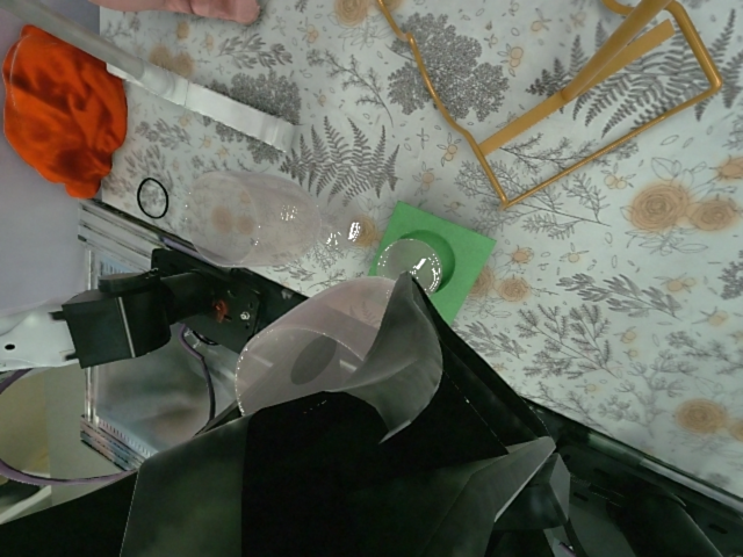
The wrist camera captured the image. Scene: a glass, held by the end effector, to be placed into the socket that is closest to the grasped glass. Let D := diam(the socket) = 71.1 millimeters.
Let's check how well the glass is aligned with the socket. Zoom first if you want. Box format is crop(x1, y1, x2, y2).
crop(220, 220, 500, 500)
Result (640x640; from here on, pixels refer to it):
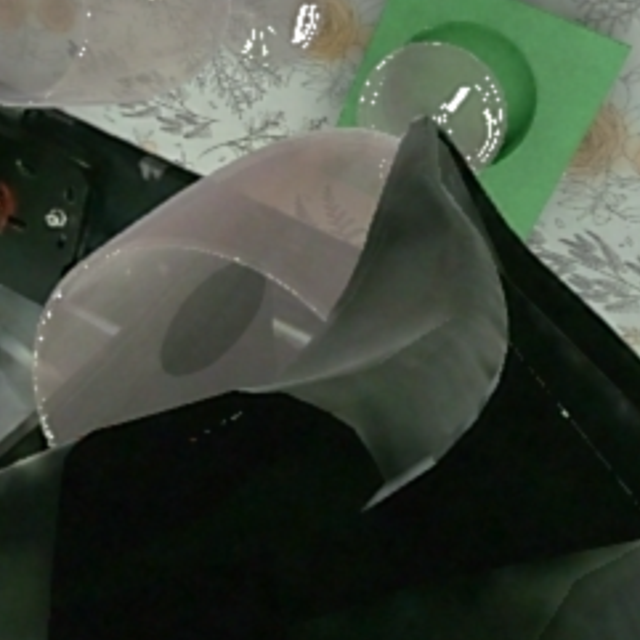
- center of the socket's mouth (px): (456, 98)
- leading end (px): (429, 116)
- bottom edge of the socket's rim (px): (453, 172)
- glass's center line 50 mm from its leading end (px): (411, 140)
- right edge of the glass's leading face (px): (506, 120)
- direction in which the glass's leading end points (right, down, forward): [0.28, -0.22, 0.94]

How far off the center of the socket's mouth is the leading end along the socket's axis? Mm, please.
Unclear from nearly end-on: roughly 0 to 11 mm. A side view would help.
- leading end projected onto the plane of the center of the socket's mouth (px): (430, 115)
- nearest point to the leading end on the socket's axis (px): (455, 99)
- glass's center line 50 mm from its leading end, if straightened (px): (412, 139)

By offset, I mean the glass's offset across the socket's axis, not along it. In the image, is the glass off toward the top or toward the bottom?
Bottom

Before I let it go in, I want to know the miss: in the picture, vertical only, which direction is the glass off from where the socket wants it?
Down

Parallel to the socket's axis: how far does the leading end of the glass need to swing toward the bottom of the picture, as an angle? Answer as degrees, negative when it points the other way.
1

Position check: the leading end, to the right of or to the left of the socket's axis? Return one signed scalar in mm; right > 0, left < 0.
-11.7

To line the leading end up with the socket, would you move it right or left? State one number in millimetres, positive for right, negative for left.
11.7
